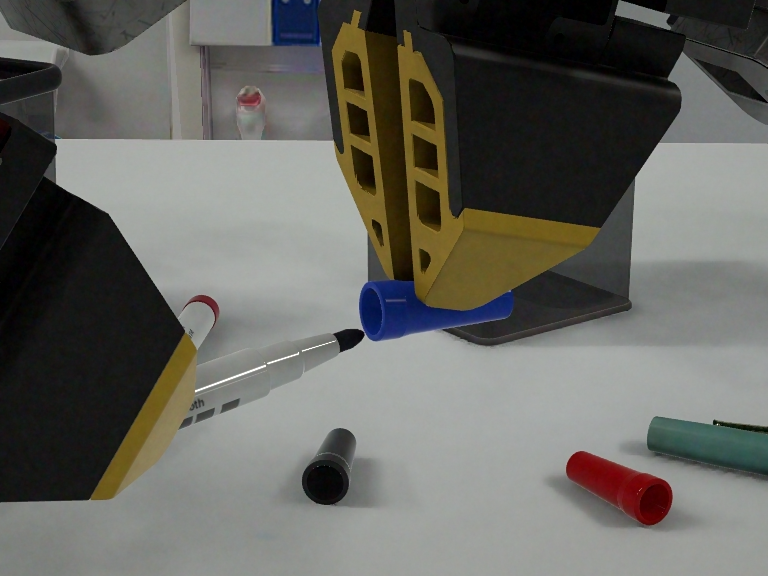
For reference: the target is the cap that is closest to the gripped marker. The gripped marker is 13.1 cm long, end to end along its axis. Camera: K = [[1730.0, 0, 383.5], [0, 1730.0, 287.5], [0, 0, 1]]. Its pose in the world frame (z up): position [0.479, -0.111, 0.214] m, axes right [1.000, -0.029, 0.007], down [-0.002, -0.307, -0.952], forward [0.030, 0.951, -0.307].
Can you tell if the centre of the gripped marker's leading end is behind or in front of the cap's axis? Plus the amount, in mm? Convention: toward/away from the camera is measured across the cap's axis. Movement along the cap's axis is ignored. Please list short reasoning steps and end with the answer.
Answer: Leading end at (363, 333), cap at (371, 311)
Gap along the axis ≈ 2.7 mm
Pushed straight in, it lands at (374, 332)
Its miss has a component of 0.6 px toward the viewer
Scale that way ≈ 1.86 px/mm
Offset = 0.6 / 1.86 = 0.3 mm
=> in front, 0.3 mm
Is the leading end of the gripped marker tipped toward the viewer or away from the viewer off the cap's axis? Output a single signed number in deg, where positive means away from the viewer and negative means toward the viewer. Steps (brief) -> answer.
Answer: If it were straight, the gripped marker would be seen about 65° from end-on
It's seen about 58° from end-on
Its tail end leans 65 - 58 = 7° toward the viewer, so its leading end points away from the viewer
=> +7
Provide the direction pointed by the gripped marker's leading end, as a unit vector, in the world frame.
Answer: [0.81, 0.58, 0.10]
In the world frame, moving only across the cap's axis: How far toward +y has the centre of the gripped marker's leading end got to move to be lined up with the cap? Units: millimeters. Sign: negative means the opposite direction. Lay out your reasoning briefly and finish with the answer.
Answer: Move toward the bottom of the picture ≈ -4.7 mm, along [0.10, -0.33, -0.94]
Move away from the viewer ≈ 0.3 mm, along [-0.40, 0.85, -0.34]
y: -4.7 × -0.33 + 0.3 × 0.85 = 1.8 mm
=> +1.8
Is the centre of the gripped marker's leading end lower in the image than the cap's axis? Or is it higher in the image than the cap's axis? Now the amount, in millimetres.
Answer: lower, 4.7 mm
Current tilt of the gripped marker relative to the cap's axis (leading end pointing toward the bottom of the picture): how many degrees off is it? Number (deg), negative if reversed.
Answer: -12
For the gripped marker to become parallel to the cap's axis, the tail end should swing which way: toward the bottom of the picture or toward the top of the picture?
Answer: up
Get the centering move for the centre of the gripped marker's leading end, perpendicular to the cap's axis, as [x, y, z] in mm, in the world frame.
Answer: [-0.6, 1.8, 4.4]
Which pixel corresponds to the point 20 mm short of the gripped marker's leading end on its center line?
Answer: (291, 359)
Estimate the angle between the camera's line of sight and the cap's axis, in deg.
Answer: 65°
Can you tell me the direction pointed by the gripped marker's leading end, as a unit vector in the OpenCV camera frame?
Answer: [0.79, -0.28, 0.54]
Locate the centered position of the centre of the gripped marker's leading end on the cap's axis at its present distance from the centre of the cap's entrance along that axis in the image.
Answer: (360, 312)
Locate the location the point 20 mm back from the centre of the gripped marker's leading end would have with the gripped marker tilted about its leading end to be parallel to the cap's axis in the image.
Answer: (282, 342)
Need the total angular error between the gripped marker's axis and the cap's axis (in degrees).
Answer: 14°
